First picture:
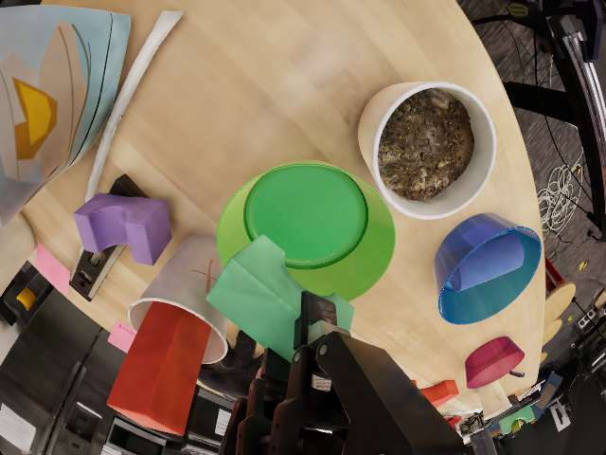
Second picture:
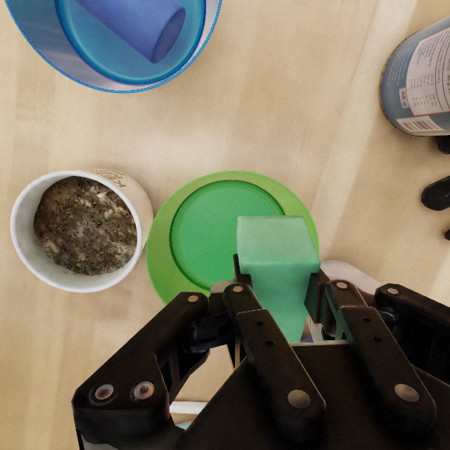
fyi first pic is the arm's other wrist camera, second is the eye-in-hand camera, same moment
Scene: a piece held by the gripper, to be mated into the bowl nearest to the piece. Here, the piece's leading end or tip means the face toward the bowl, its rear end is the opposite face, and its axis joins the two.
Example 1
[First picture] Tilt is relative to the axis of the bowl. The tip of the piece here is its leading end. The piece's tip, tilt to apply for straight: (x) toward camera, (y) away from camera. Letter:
x
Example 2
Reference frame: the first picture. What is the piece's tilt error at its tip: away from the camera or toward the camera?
The tip is off by 13° away from the camera.
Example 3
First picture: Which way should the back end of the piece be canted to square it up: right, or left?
It should be canted right.
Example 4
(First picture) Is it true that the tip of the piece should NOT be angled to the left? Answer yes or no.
no
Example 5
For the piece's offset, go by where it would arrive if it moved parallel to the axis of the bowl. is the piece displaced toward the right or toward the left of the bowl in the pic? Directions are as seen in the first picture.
toward the left
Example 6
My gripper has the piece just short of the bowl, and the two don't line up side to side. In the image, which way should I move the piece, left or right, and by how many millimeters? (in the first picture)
Right, 7.4 mm
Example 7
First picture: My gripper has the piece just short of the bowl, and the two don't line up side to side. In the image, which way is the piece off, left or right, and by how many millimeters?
Left, 7.4 mm
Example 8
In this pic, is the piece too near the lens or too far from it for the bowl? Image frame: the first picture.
Too far
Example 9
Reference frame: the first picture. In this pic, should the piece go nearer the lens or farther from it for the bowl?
Nearer
